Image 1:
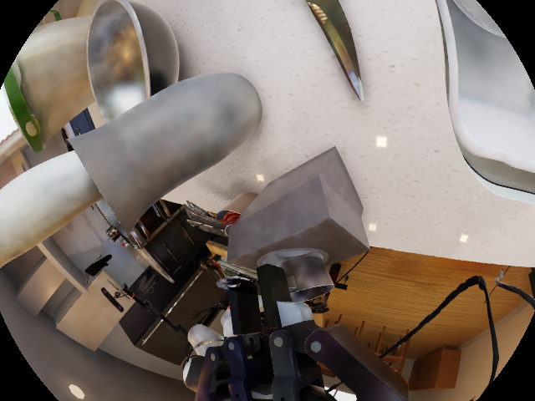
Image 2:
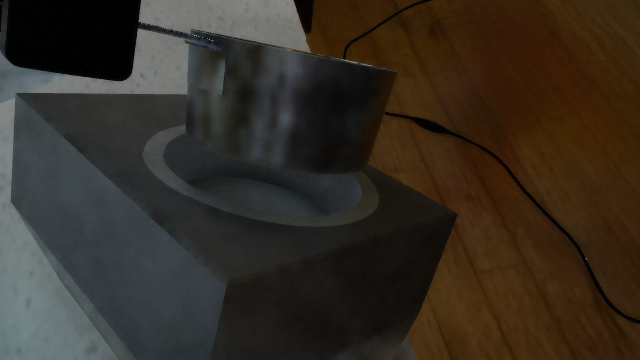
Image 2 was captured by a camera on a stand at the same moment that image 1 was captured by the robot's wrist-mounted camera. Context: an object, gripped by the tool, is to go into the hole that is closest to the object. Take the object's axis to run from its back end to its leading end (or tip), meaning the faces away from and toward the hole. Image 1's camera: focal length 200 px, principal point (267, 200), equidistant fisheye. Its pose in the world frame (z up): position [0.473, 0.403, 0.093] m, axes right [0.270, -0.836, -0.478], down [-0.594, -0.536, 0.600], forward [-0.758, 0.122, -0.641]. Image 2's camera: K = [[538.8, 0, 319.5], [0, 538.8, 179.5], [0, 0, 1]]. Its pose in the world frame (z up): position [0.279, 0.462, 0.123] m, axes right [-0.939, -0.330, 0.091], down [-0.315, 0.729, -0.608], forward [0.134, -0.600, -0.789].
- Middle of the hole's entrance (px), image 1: (292, 262)
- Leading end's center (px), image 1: (295, 268)
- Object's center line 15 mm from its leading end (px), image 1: (299, 283)
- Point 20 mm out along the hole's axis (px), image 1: (294, 283)
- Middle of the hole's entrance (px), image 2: (265, 167)
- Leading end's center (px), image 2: (277, 149)
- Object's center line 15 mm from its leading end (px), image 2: (287, 96)
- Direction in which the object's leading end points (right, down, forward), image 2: [-0.20, 0.95, 0.23]
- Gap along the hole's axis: 5.0 mm
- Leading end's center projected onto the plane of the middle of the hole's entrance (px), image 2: (273, 165)
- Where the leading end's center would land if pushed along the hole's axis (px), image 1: (295, 263)
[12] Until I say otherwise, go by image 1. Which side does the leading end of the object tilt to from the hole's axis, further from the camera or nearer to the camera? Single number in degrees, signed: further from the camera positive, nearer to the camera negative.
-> 1
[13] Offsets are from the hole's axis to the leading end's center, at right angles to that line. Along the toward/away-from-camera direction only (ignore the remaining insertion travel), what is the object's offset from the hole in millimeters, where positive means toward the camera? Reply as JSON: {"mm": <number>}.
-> {"mm": -2.6}
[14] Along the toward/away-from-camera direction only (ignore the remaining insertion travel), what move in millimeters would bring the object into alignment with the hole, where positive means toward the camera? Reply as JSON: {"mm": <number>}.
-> {"mm": 2.6}
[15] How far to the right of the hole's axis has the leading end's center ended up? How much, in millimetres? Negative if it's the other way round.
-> 2.4
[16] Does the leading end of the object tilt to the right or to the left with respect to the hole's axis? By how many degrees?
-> Left, 9 deg
